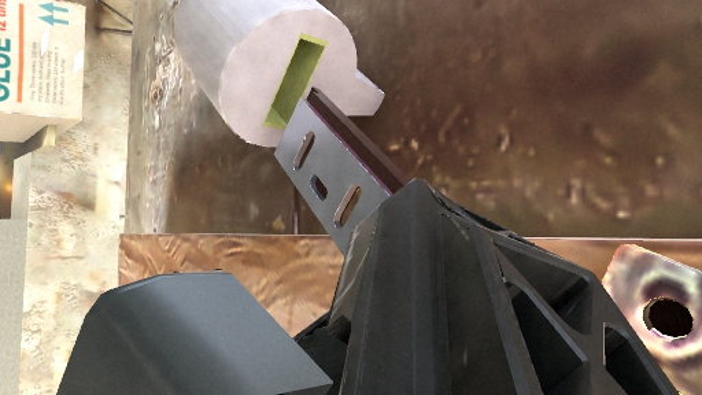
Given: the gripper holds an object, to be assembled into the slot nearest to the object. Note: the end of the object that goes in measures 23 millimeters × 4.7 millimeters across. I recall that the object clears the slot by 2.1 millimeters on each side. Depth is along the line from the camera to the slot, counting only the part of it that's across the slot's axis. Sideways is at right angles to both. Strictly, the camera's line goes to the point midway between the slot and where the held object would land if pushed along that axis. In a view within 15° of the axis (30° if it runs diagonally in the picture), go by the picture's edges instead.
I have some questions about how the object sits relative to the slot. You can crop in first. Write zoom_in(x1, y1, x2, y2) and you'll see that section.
zoom_in(200, 0, 540, 340)
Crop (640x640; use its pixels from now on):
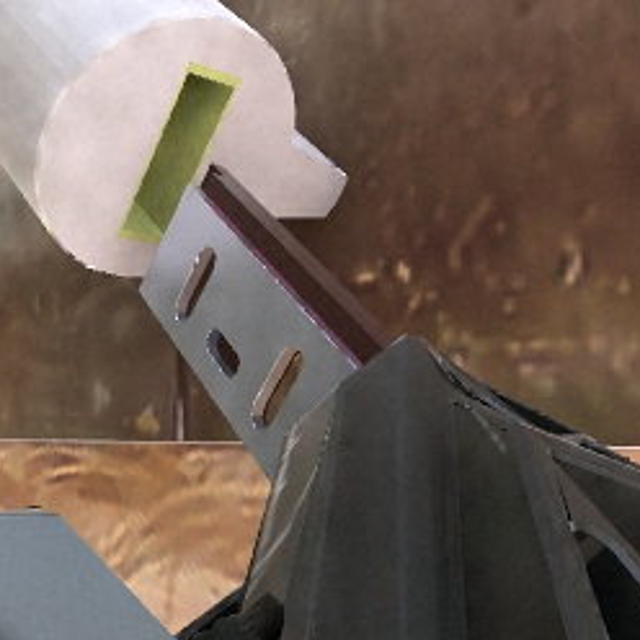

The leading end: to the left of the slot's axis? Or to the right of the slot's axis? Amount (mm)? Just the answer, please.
Left, 6.8 mm

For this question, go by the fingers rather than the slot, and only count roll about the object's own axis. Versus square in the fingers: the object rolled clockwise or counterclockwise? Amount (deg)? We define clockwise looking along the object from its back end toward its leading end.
Counterclockwise, 1°

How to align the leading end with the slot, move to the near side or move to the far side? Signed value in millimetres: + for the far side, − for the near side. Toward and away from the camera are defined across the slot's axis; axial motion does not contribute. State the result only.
-1.7

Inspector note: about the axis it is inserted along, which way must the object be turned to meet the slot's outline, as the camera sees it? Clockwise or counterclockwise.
counterclockwise

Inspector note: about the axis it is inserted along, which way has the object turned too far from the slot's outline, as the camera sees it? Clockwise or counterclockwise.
clockwise

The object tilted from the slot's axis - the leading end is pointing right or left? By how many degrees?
0°

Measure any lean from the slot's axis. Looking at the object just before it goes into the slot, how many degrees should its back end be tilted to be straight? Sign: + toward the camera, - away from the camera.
-8°
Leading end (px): [179, 230]
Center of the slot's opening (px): [175, 159]
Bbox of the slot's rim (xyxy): [119, 72, 234, 236]
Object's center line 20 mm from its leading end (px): [236, 298]
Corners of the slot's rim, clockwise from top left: [188, 72], [234, 87], [165, 236], [119, 229]
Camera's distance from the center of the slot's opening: 14.2 cm
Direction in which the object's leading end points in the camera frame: [-0.47, -0.58, 0.67]
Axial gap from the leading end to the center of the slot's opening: 10.4 mm
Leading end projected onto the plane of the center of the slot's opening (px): [149, 195]
